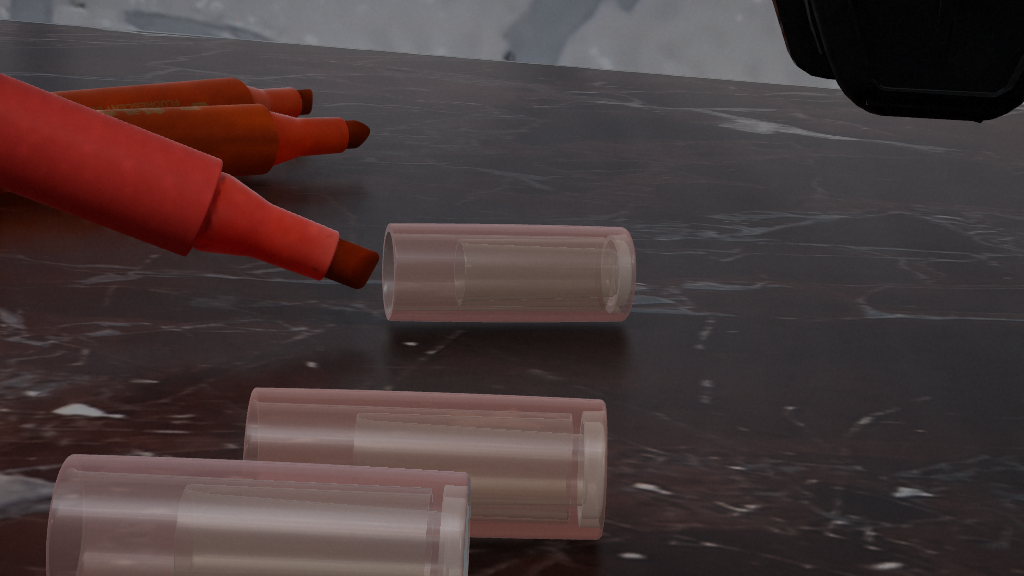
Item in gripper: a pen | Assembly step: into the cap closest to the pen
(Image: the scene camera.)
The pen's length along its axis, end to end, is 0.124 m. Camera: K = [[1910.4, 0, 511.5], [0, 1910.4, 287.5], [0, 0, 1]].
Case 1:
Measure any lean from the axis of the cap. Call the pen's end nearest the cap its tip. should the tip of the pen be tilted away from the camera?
no
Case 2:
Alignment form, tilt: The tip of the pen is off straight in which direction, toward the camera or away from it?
The tip is off straight by 4° away from the camera.
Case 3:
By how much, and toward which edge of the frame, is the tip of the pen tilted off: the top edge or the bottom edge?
20° toward the bottom edge
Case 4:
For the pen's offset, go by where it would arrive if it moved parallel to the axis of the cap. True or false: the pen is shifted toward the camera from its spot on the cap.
True
